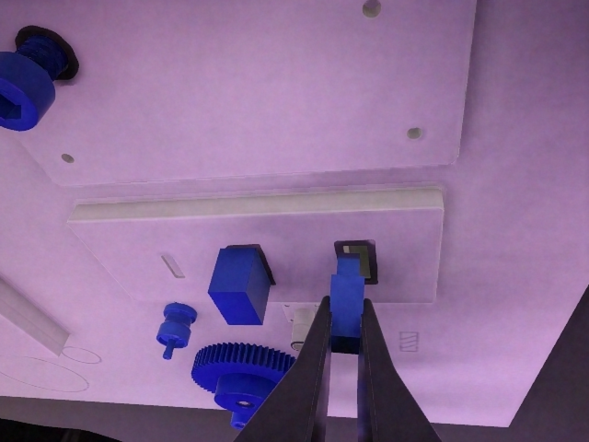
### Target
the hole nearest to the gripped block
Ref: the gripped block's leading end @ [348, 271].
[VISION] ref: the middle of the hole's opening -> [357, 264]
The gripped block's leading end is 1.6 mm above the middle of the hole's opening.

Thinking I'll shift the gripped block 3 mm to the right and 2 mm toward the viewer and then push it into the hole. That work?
No. Swing the gripped block's rear end 3.7° away from the viewer, pivoting on its leading end. Roll it 6.7° anticlockwise, as seen from its rear end. Then make that move, and slide it straight in.
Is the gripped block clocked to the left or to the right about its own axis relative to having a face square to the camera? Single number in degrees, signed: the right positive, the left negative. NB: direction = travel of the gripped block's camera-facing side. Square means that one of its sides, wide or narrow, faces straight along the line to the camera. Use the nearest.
-0.3
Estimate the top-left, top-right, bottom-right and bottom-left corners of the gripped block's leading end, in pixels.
[338, 252], [359, 253], [357, 288], [337, 287]
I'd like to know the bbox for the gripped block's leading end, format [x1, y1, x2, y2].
[337, 252, 359, 288]
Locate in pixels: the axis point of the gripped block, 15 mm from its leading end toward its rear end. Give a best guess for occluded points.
[346, 311]
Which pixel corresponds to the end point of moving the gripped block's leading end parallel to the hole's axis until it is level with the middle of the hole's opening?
[348, 267]
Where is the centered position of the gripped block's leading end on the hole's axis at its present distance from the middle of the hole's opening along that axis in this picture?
[357, 268]
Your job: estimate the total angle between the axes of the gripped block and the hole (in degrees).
3.7
